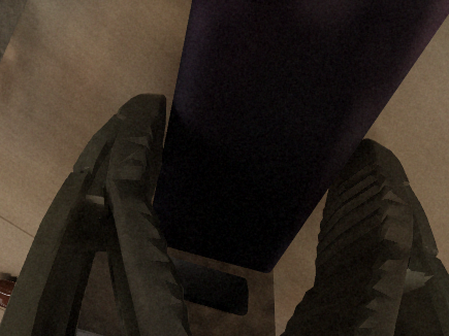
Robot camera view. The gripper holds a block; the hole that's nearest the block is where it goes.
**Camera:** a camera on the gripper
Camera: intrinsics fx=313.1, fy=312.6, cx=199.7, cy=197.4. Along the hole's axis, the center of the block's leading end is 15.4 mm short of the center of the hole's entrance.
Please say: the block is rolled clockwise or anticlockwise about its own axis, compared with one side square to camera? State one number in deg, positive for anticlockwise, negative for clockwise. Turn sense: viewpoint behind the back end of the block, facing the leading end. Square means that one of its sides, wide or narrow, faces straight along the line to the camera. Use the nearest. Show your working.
Across its leading end, its midline runs from (151, 228) to (268, 259)
Square to the camera, that would run from (155, 220) to (267, 268)
So it's rolled about 11° anticlockwise
=> 11
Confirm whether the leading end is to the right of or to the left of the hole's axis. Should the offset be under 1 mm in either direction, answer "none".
right
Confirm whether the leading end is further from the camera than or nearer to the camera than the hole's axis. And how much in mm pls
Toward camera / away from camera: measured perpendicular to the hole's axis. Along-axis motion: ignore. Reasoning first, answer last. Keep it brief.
Leading end at (210, 244), hole at (187, 280)
Gap along the axis ≈ 15.4 mm
Pushed straight in, it lands at (202, 262)
Its miss has a component of 22.3 px further from the camera
Scale that way ≈ 1.57 px/mm
Offset = 22.3 / 1.57 = 14.2 mm
=> 14.2 mm further
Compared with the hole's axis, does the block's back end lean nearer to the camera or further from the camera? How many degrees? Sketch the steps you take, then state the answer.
If it were straight, the block would be seen about 43° from end-on
It's seen about 42° from end-on
Its back end leans 43 - 42 = 1° nearer to the camera, so its leading end points further from the camera
=> 1° nearer
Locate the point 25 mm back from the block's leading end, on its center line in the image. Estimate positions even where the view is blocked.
(224, 210)
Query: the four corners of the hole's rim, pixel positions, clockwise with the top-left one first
(133, 245), (249, 279), (247, 317), (118, 281)
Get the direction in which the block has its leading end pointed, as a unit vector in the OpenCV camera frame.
[-0.24, 0.71, 0.66]
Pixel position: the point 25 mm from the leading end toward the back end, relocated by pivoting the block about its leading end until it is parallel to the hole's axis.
(225, 209)
